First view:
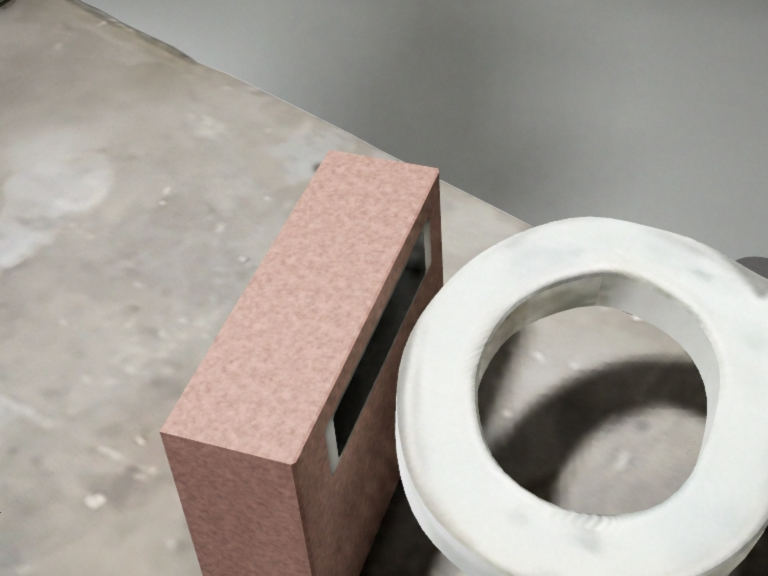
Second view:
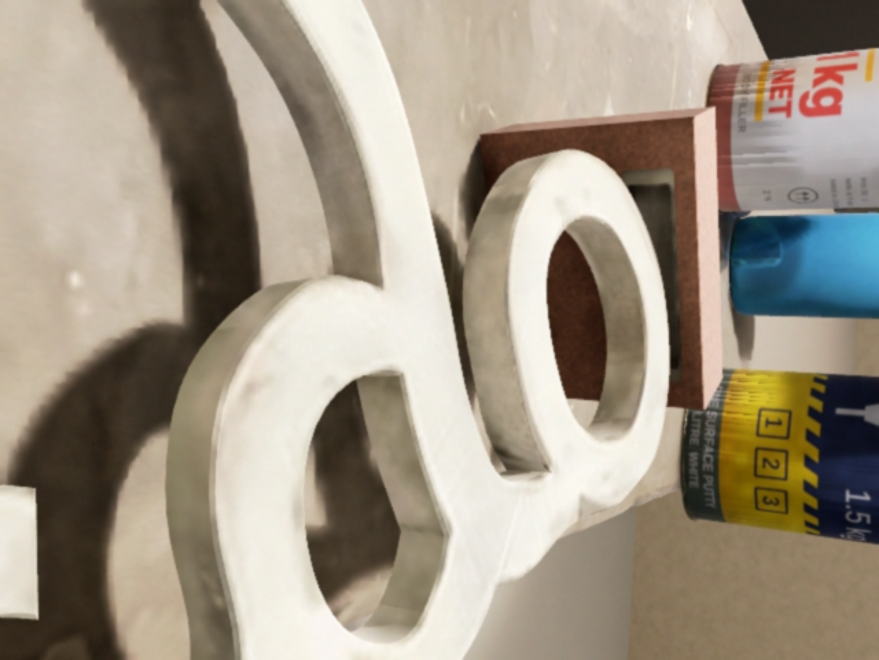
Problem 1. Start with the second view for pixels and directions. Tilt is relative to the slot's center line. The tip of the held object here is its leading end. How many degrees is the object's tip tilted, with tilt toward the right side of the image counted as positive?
6°

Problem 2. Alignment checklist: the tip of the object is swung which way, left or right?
right

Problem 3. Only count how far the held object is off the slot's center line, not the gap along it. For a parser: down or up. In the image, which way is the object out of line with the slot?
up

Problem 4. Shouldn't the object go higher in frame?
No

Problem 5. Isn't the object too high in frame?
Yes

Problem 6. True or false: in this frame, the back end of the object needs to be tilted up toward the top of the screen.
True

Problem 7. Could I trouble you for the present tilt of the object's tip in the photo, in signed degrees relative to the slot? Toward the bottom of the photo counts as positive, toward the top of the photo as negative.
-6°

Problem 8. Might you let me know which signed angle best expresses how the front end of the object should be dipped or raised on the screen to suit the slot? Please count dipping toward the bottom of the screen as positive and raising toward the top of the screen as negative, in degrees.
+6°

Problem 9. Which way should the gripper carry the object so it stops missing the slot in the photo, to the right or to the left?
It should carry it to the right.

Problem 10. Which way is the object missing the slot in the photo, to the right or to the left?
It's missing it to the left.

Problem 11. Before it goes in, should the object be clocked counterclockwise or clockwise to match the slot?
clockwise

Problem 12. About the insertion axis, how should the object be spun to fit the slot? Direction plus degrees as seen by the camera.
CW 10°

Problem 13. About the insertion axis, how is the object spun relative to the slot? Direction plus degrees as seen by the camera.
CCW 10°
